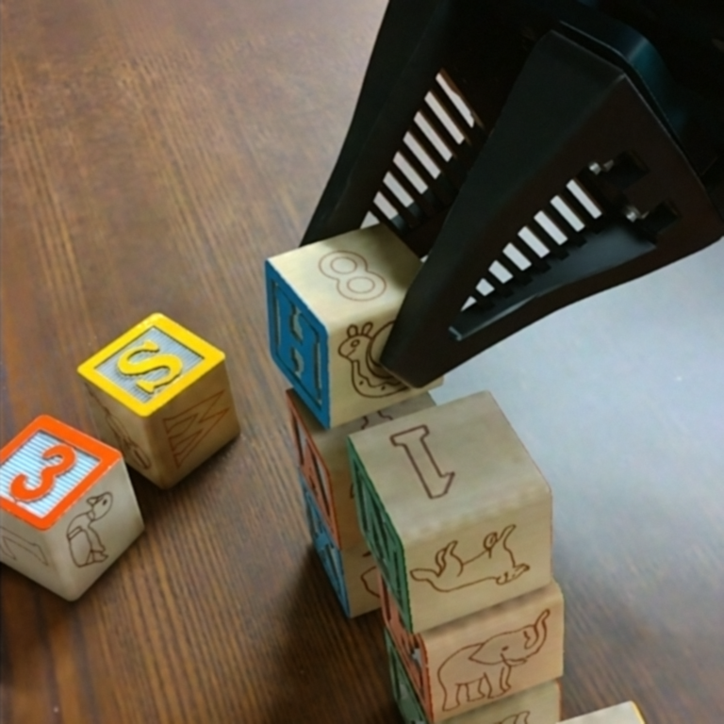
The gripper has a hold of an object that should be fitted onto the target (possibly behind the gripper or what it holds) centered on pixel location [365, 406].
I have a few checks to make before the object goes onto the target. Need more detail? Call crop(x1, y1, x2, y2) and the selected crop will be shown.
crop(160, 210, 460, 510)
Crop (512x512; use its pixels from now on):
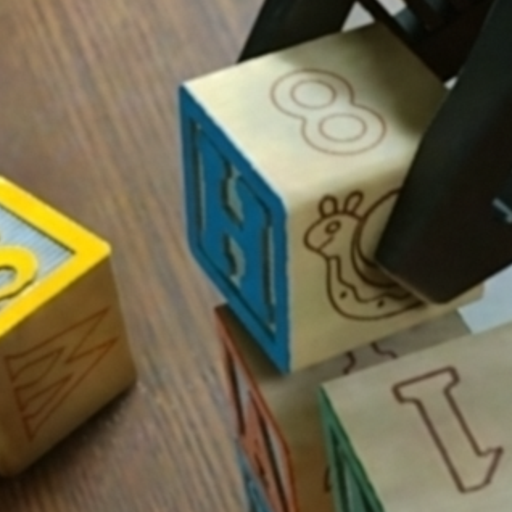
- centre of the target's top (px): (350, 335)
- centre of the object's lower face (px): (333, 278)
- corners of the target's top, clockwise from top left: (209, 302), (412, 233), (498, 369), (283, 446)
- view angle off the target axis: 44°
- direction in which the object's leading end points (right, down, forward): [0.00, 0.76, 0.65]
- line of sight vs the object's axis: 49°
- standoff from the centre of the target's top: 3.0 mm
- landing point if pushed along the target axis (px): (335, 294)
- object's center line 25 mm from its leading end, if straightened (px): (315, 140)
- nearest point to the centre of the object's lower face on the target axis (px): (348, 319)
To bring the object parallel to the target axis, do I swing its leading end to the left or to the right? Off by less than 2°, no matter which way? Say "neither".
right
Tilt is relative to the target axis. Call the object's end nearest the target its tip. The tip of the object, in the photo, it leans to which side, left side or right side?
left
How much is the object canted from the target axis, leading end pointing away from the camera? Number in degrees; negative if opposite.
-3
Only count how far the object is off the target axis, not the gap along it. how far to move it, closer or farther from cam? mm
closer, 8.1 mm
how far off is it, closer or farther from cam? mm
farther, 8.1 mm
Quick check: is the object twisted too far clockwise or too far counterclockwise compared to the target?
counterclockwise
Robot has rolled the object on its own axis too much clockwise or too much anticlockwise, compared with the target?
anticlockwise
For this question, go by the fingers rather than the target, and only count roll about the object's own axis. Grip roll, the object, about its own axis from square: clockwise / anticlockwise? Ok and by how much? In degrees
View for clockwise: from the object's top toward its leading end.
clockwise, 5°
